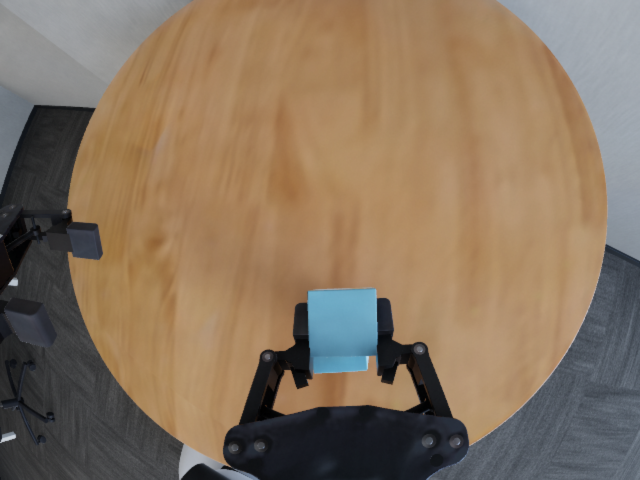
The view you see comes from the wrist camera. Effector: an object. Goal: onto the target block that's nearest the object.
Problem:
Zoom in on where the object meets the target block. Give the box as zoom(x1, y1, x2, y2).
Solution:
zoom(190, 190, 410, 410)
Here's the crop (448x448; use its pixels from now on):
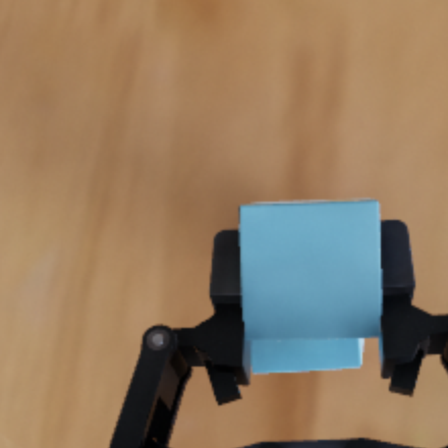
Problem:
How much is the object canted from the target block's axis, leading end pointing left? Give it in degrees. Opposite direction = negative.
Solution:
4
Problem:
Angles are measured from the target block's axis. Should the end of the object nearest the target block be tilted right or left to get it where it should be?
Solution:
right
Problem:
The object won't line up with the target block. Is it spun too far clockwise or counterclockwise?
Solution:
It's spun 4° too far clockwise.
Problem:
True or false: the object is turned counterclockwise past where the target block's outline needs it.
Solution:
False
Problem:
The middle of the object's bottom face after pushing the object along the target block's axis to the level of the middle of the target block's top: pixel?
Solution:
(315, 255)
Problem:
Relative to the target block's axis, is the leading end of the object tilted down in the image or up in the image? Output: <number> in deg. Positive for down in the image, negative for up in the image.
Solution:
0
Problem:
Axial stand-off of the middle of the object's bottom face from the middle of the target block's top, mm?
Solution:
Hard to tell when looking along the axis: roughly 0 to 11 mm. A look from the side would settle it.
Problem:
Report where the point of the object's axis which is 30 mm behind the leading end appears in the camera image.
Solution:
(310, 272)
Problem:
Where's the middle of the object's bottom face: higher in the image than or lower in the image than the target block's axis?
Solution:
higher
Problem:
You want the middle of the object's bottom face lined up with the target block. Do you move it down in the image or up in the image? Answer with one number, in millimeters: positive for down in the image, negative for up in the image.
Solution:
17
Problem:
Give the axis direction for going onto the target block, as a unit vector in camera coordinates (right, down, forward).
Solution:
[0.17, 0.14, 0.98]
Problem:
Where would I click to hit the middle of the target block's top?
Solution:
(301, 318)
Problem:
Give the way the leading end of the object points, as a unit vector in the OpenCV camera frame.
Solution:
[0.10, 0.14, 0.99]
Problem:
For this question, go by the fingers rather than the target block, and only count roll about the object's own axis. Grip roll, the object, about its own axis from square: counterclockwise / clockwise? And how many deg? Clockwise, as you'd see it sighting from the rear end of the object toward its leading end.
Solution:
clockwise, 1°
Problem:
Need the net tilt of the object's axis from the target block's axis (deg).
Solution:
4°
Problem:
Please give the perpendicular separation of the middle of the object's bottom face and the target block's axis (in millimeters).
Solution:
18 mm
